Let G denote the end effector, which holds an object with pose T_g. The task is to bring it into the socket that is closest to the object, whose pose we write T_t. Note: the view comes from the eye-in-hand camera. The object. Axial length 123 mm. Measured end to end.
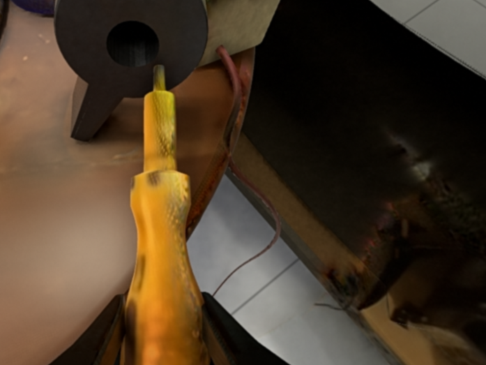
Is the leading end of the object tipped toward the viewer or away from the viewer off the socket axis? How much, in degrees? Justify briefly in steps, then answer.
If it were straight, the object would be seen about 45° from end-on
It's seen about 59° from end-on
Its tail end leans 59 - 45 = 14° away from the viewer, so its leading end points toward the viewer
Answer: toward, 14°
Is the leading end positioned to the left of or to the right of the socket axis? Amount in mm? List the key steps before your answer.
Leading end at (159, 68), socket at (132, 47)
Gap along the axis ≈ 0.7 mm
Pushed straight in, it lands at (159, 66)
Its miss has a component of 25.4 px to the right
Scale that way ≈ 2.87 px/mm
Offset = 25.4 / 2.87 = 8.9 mm
Answer: right, 8.9 mm
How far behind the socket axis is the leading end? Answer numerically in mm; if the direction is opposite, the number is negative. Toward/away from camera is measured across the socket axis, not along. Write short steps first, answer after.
Leading end at (159, 68), socket at (132, 47)
Gap along the axis ≈ 0.7 mm
Pushed straight in, it lands at (159, 66)
Its miss has a component of 20.5 px away from the viewer
Scale that way ≈ 2.46 px/mm
Offset = 20.5 / 2.46 = 8.3 mm
Answer: +8.3
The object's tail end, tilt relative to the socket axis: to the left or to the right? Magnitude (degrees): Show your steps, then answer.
Leading end at (159, 68)
50 mm back along its center line: (161, 205)
If it were straight, that would be at (166, 198)
The difference has a component of 3.0 px to the left
At about 3.0 px/mm, that's 3.0 / 3.0 = 1.0 mm
Its tail end leans asin(1.0 / 50) = 1° that way, so its leading end points to the right
Answer: left, 1°
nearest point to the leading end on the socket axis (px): (133, 48)
